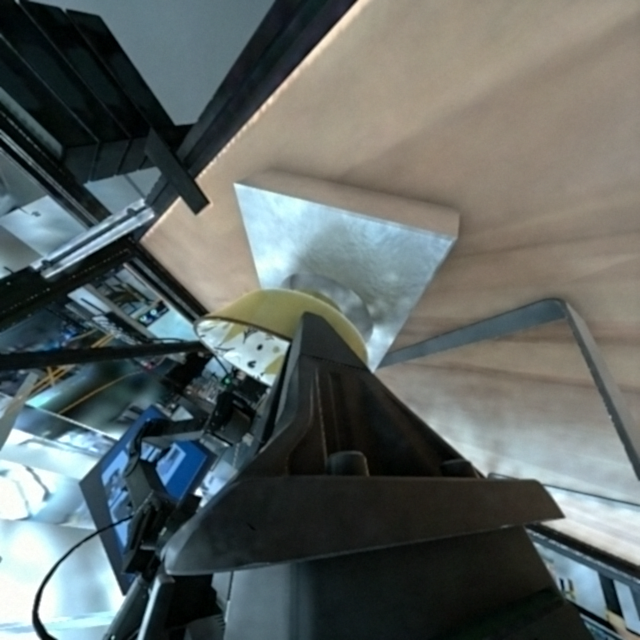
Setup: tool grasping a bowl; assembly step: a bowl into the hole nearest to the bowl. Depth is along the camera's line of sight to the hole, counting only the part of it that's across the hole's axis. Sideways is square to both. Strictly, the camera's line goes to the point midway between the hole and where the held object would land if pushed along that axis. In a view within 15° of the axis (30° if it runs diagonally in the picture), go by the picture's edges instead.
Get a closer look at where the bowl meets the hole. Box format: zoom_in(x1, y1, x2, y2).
zoom_in(210, 190, 420, 400)
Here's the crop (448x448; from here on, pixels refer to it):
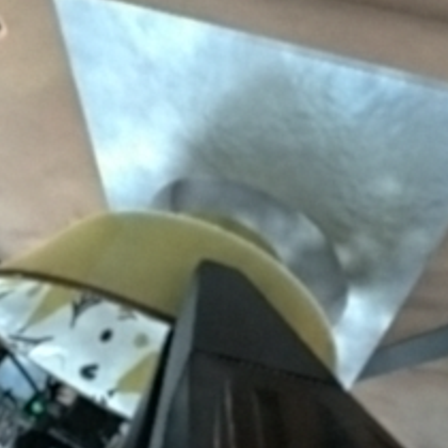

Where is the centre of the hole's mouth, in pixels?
[239, 270]

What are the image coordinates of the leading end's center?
[223, 258]

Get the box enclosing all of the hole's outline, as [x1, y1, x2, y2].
[146, 176, 348, 339]

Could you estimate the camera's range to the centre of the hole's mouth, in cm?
16.4 cm

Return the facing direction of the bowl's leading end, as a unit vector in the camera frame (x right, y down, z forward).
[0.36, -0.78, 0.52]

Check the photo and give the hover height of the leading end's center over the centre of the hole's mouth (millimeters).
4.2 mm

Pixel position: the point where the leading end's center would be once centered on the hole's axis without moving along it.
[234, 277]

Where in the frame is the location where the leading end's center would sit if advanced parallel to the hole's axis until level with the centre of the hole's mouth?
[228, 251]

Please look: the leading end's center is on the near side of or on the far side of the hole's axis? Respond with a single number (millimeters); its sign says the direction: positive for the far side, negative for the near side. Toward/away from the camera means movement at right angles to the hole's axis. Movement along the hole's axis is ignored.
-6.3

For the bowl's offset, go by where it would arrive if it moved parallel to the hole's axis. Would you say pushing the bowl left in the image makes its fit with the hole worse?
Yes

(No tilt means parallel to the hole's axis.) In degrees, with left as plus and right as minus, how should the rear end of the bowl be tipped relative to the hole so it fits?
+6°

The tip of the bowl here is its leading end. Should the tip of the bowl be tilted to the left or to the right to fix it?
The tip should be tilted to the right.

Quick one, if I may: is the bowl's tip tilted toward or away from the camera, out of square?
Toward
